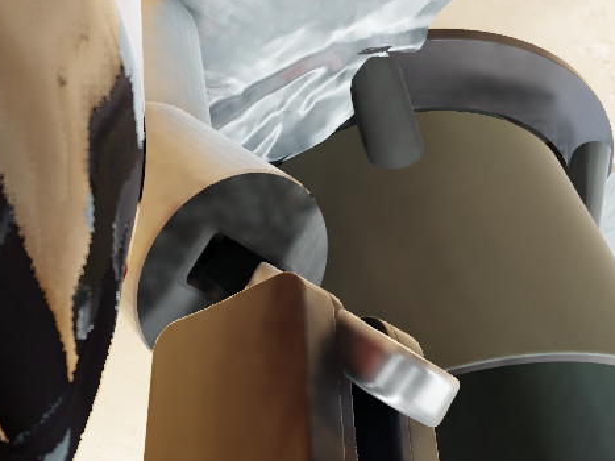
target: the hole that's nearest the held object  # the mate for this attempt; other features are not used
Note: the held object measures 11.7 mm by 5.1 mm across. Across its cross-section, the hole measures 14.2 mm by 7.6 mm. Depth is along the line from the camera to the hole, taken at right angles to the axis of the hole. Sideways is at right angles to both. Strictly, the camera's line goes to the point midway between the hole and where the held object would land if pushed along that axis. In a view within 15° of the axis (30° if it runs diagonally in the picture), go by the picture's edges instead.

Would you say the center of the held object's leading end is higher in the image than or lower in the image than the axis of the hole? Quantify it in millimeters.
1.3 mm higher
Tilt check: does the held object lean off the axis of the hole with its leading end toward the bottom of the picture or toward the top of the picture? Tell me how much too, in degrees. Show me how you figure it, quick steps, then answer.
Leading end at [271, 291]
20 mm back along its center line: [389, 369]
If it were straight, that would be at [383, 385]
The difference has a component of 16.4 px toward the top of the picture
At about 10.38 px/mm, that's 16.4 / 10.38 = 1.6 mm
Its tail end leans asin(1.6 / 20) = 5° that way, so its leading end points toward the bottom of the picture
Answer: 5 degrees down
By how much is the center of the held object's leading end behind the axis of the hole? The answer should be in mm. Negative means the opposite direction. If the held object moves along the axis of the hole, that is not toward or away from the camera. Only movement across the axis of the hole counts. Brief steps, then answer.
Leading end at [271, 291], hole at [237, 276]
Gap along the axis ≈ 10.5 mm
Pushed straight in, it lands at [226, 252]
Its miss has a component of 23.5 px toward the viewer
Scale that way ≈ 5.93 px/mm
Offset = 23.5 / 5.93 = 4.0 mm
Answer: -4.0
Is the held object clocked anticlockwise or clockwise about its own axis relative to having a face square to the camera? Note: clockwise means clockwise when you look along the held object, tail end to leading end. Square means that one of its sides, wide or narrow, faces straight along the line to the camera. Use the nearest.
anticlockwise
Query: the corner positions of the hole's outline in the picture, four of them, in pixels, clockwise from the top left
[216, 230], [288, 271], [257, 319], [183, 281]
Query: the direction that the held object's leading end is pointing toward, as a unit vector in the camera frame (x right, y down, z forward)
[-0.50, -0.19, 0.85]
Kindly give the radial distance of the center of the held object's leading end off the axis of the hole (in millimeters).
4.2
